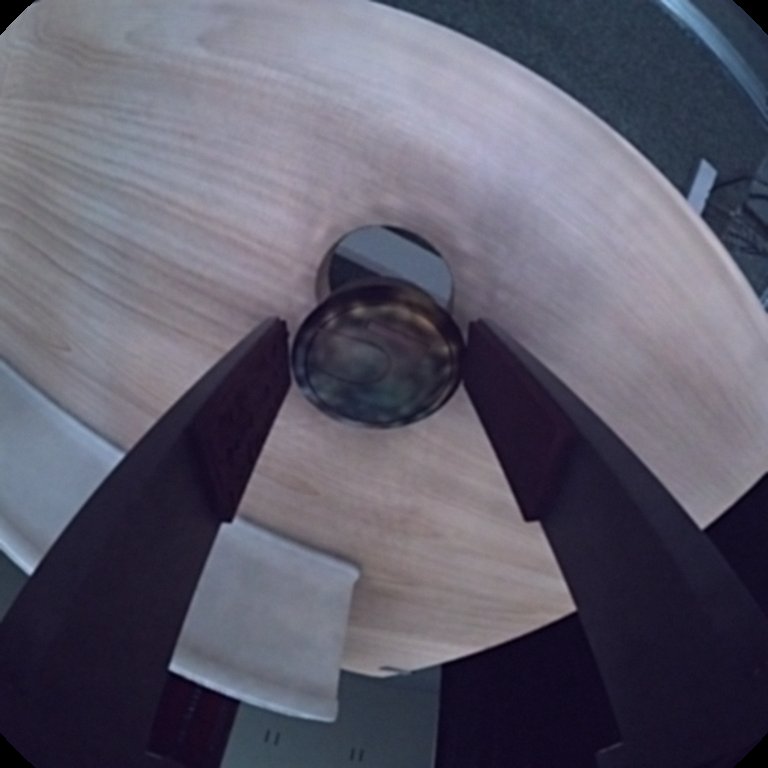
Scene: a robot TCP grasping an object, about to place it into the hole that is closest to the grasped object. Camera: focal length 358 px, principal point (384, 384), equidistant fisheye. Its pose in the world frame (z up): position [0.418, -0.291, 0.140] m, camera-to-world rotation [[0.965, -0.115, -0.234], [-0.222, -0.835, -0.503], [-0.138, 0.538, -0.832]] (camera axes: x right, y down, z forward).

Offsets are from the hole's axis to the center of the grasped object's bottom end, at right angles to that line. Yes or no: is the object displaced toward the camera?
No

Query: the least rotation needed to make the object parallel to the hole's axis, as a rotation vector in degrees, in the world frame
[-8, -7, 0]

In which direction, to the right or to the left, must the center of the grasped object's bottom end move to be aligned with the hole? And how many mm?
left, 4.0 mm

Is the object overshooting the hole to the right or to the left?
right

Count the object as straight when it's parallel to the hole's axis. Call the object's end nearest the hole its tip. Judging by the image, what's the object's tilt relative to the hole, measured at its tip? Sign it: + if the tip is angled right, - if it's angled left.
-10.8°

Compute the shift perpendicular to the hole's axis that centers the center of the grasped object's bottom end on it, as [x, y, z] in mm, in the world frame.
[2.3, 10.9, 0.0]

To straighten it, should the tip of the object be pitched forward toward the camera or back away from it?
The tip should be pitched back away from the camera.

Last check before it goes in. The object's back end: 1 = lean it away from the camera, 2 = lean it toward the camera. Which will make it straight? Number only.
2

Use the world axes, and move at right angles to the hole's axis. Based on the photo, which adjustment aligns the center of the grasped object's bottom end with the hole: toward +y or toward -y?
+y

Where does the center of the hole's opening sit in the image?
(382, 295)

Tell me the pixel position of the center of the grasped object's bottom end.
(379, 339)

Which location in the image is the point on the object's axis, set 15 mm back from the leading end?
(380, 369)

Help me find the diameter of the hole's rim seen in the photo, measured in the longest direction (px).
140 px

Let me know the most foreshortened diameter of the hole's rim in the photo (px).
130 px

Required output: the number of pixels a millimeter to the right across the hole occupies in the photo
3.2

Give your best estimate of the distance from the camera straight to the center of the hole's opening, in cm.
11.4 cm

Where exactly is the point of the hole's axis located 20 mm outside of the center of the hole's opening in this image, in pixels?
(372, 319)

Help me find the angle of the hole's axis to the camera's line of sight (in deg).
20.3°

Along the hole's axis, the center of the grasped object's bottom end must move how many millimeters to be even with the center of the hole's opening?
9.3 mm

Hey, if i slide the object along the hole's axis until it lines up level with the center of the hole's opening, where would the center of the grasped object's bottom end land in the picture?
(383, 327)

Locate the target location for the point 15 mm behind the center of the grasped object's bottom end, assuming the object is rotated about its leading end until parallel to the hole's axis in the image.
(371, 363)

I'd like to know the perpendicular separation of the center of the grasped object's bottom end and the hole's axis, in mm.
11.1 mm
